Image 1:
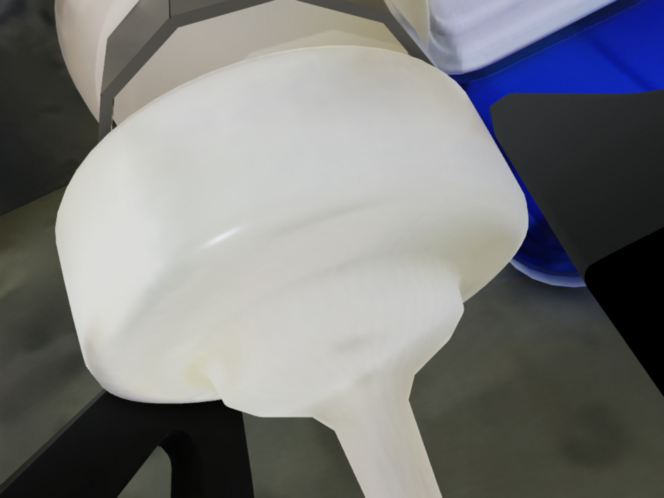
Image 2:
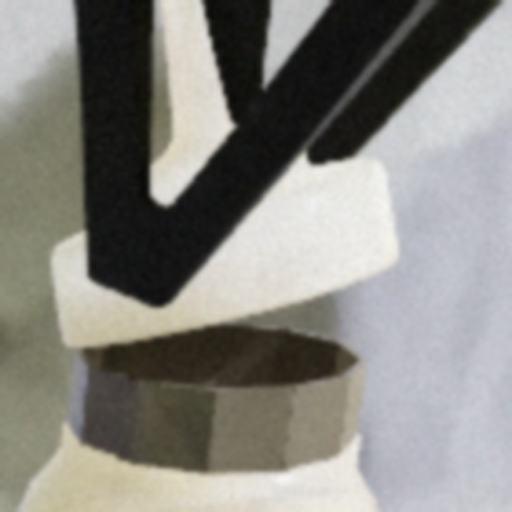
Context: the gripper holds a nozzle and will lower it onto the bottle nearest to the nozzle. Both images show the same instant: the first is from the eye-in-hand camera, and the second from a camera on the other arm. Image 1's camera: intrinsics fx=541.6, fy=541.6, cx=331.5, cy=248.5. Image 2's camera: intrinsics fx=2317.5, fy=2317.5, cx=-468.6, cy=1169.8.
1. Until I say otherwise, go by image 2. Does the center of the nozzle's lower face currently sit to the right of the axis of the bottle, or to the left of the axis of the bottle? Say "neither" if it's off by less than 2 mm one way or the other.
neither
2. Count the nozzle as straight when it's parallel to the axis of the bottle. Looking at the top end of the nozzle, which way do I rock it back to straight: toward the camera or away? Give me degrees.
Toward the camera, 6°
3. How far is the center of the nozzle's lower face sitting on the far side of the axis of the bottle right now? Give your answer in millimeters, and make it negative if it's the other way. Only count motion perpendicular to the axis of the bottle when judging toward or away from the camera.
0.4
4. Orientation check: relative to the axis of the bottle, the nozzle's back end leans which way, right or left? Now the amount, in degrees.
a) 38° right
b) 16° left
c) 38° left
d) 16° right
b
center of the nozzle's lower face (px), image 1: [287, 204]
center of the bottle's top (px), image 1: [282, 164]
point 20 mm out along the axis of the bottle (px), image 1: [307, 271]
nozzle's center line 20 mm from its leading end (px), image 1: [342, 340]
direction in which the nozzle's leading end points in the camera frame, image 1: [-0.36, -0.84, 0.39]
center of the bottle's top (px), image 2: [218, 354]
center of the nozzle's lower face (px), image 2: [228, 305]
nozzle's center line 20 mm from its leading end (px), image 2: [209, 186]
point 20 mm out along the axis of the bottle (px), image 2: [233, 234]
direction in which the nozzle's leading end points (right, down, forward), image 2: [0.27, 0.89, 0.36]
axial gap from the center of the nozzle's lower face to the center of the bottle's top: 8.3 mm
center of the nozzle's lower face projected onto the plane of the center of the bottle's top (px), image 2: [222, 353]
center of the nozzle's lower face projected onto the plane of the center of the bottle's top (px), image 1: [278, 165]
